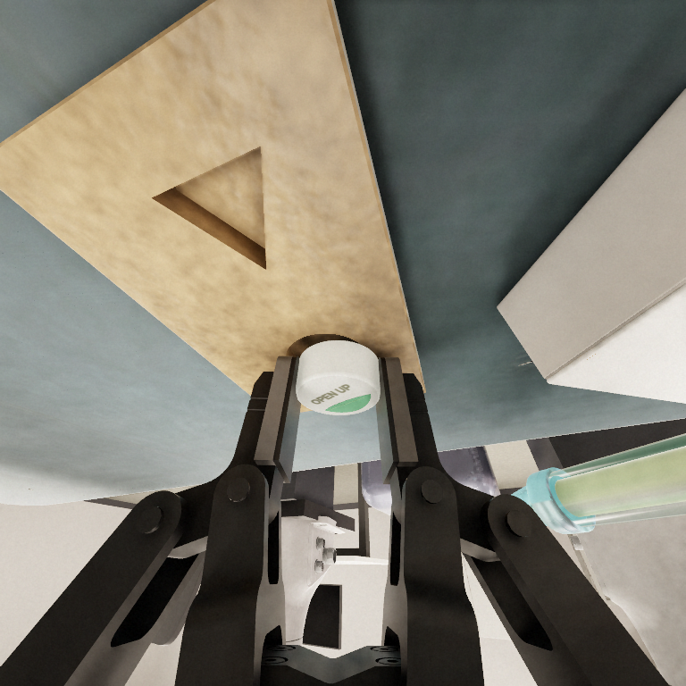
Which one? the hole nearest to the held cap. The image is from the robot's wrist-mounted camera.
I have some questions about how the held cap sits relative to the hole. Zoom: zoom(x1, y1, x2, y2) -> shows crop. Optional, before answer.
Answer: zoom(250, 240, 450, 440)
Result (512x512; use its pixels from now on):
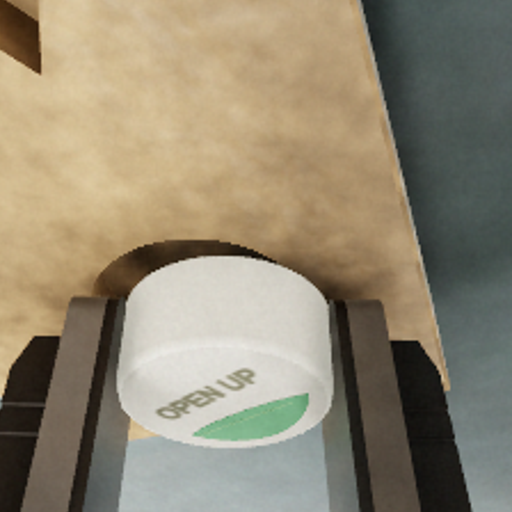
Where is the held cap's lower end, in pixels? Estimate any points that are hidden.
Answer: [227, 320]
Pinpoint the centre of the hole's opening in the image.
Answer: [199, 312]
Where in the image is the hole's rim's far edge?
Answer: [197, 369]
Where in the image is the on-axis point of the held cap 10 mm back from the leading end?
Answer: [225, 378]
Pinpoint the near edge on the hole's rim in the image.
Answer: [200, 239]
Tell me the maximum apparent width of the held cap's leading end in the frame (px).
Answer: 205 px
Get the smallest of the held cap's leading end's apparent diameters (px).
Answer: 118 px
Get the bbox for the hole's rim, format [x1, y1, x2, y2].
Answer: [90, 239, 306, 369]
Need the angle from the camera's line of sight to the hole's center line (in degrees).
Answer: 53 degrees
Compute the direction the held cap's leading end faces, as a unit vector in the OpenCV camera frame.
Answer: [0.02, -0.77, 0.64]
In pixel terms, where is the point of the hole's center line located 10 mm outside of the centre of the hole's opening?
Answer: [195, 367]
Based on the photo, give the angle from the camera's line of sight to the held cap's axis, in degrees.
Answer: 55 degrees
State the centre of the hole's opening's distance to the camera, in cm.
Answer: 10.6 cm
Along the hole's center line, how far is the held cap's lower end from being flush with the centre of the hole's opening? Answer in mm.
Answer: 1.8 mm
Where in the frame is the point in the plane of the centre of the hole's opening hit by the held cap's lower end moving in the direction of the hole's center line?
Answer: [227, 311]
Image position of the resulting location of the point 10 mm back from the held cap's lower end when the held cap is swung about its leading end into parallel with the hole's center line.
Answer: [225, 377]
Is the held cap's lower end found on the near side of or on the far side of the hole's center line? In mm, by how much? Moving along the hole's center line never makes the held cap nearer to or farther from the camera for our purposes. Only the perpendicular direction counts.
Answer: near side, 0.7 mm
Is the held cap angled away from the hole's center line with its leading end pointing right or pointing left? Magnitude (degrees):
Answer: 0 degrees
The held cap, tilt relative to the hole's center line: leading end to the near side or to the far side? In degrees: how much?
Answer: near side, 1 degree
